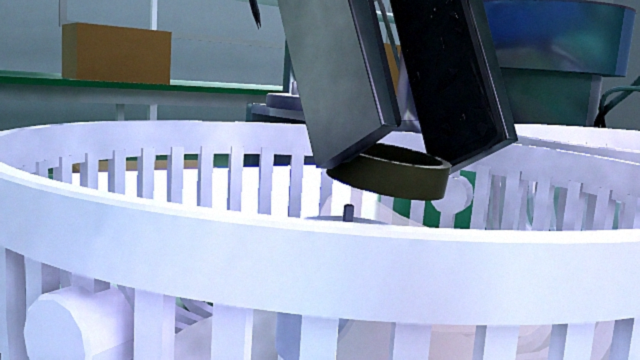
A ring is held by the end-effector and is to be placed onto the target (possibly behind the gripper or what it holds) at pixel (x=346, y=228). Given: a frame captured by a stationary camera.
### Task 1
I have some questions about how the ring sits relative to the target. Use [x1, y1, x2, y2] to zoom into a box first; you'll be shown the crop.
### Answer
[210, 60, 490, 340]
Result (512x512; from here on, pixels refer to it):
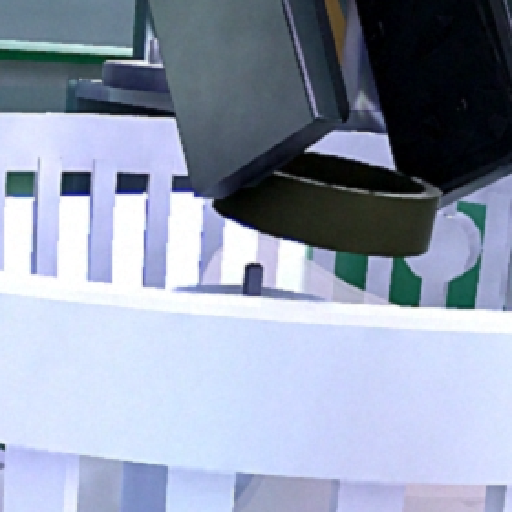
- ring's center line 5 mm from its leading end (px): (327, 187)
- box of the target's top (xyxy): [138, 283, 364, 337]

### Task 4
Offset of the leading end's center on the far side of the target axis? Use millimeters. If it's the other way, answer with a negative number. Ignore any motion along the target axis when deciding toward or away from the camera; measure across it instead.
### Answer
4.1

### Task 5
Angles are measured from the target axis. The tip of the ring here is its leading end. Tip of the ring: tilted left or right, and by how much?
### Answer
Left by 7°
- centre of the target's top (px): (250, 308)

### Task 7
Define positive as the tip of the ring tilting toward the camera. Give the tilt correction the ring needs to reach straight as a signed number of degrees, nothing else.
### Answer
2
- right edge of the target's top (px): (364, 318)
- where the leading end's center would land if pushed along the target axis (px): (312, 306)
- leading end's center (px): (319, 224)
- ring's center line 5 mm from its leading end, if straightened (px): (322, 186)
